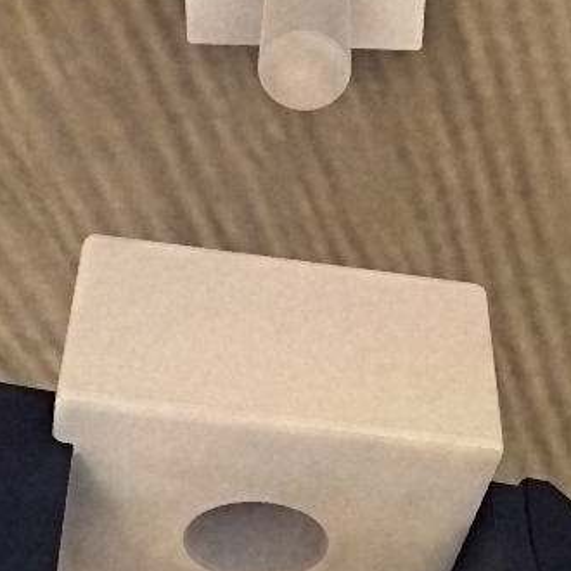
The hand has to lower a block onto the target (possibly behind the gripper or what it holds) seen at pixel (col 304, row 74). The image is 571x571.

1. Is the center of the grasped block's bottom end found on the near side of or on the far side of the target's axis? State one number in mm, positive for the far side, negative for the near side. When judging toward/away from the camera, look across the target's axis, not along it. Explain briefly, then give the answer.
Leading end at [260, 378], target at [304, 74]
Gap along the axis ≈ 35.9 mm
Pushed straight on, it lands at [276, 140]
Its miss has a component of 67.3 px to the far side
Scale that way ≈ 8.65 px/mm
Offset = 67.3 / 8.65 = 7.8 mm
=> 7.8
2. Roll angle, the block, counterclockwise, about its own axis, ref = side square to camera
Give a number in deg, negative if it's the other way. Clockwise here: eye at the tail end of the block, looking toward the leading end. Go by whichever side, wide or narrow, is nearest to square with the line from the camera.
-7
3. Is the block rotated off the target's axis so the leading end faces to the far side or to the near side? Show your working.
If it were straight, the block would be seen about 42° from end-on
It's seen about 52° from end-on
Its tail end leans 52 - 42 = 10° to the far side, so its leading end points to the near side
=> near side
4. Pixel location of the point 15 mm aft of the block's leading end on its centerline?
[253, 543]
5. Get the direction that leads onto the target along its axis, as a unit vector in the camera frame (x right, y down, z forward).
[0.02, -0.56, 0.83]
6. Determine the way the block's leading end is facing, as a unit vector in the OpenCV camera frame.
[0.01, -0.70, 0.72]
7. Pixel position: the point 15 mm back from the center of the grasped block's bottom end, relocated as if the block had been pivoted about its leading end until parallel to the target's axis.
[251, 520]
